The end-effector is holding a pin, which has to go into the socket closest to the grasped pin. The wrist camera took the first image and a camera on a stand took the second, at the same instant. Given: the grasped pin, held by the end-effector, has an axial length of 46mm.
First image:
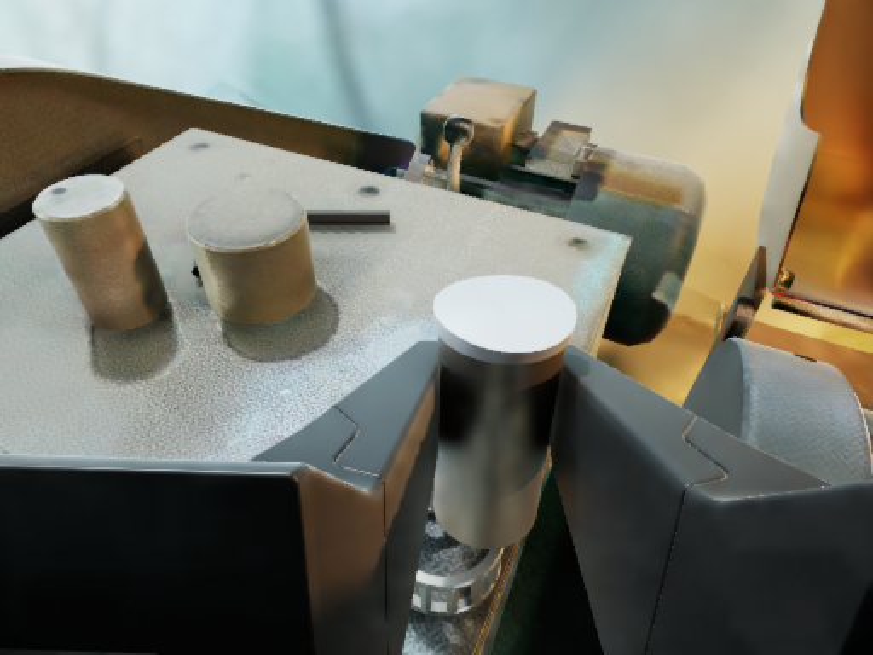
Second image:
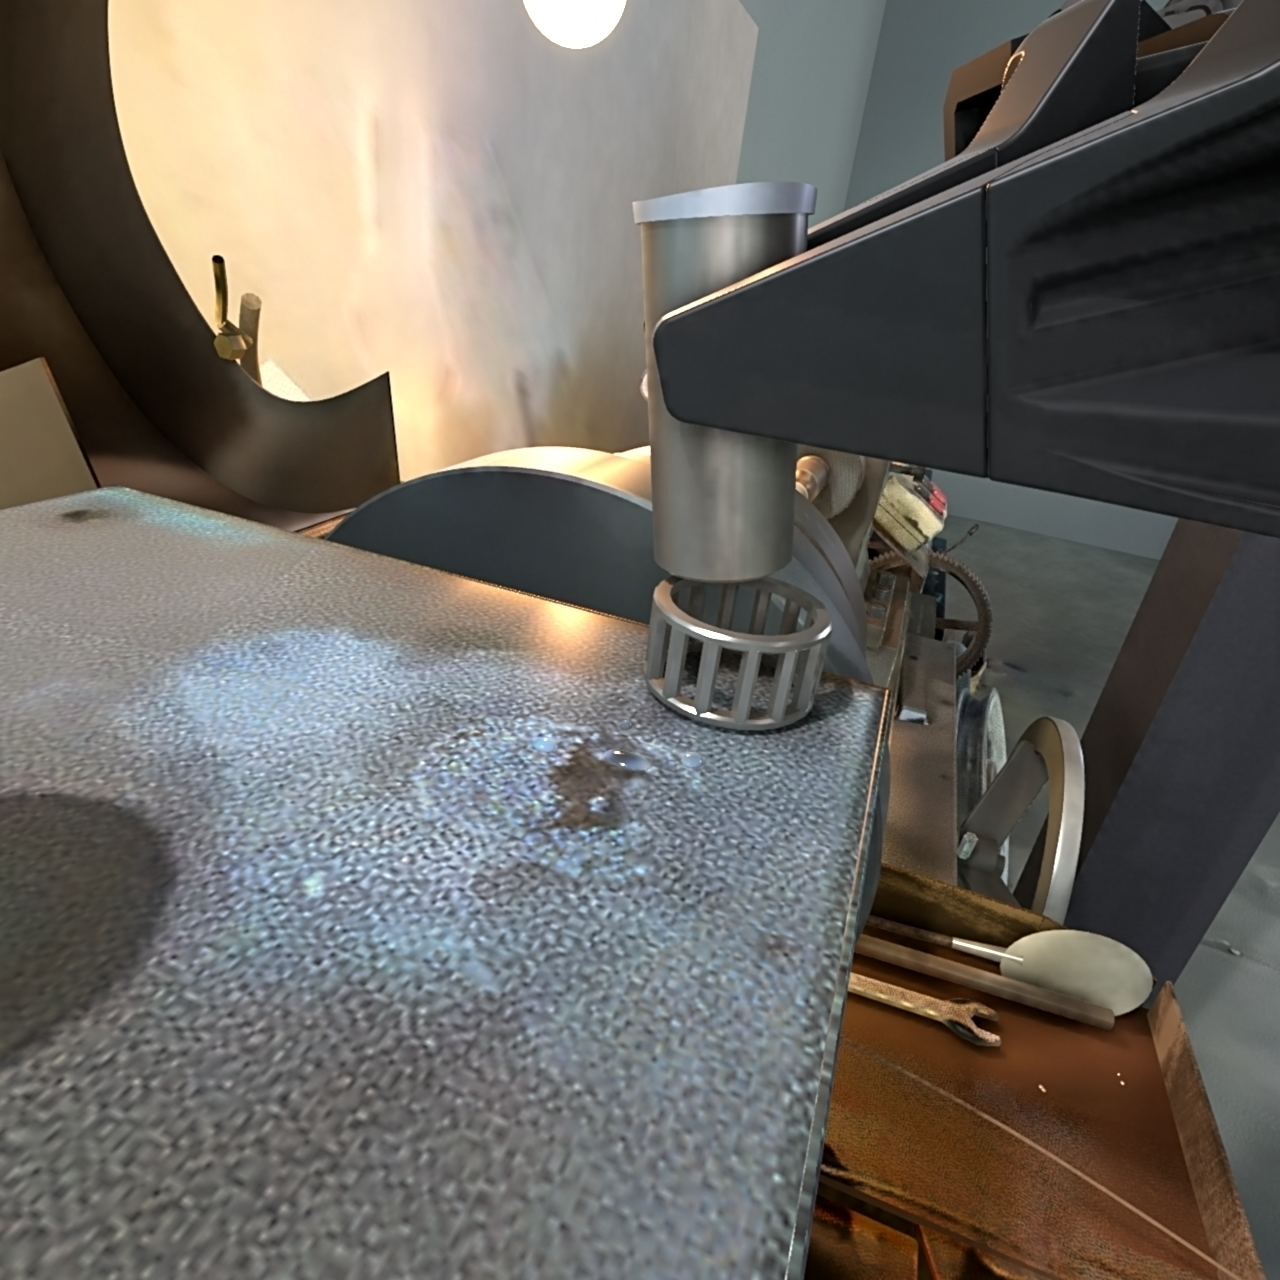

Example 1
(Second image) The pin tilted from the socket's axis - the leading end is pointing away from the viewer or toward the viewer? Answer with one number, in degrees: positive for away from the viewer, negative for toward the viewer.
2
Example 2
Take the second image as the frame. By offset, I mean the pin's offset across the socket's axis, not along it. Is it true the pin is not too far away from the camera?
No
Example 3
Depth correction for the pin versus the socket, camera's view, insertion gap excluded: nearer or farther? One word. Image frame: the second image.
nearer
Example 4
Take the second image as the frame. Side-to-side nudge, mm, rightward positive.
3.9 mm
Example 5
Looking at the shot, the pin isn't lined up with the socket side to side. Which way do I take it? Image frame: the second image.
Right
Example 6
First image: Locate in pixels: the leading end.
(484, 506)
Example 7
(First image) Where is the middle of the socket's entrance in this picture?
(443, 524)
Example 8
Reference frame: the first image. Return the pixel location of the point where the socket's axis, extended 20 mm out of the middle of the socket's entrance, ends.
(445, 466)
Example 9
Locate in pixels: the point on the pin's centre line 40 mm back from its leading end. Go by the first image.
(501, 338)
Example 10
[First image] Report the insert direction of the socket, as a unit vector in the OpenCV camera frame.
[-0.02, 0.73, 0.69]
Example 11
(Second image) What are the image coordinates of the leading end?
(722, 558)
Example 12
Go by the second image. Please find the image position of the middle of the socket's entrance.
(743, 602)
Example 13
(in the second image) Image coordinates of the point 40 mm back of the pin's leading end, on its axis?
(723, 247)
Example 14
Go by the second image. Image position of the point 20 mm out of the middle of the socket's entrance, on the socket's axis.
(770, 457)
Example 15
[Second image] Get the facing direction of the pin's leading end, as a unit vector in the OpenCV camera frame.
[0.05, 0.89, 0.45]
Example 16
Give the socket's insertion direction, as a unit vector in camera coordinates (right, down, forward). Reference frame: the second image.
[-0.11, 0.89, 0.44]
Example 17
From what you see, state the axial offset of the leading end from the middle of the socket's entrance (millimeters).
3.3 mm
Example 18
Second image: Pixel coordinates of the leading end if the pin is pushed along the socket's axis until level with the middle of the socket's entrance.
(719, 579)
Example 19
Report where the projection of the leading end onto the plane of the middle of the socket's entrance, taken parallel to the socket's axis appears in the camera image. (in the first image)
(483, 515)
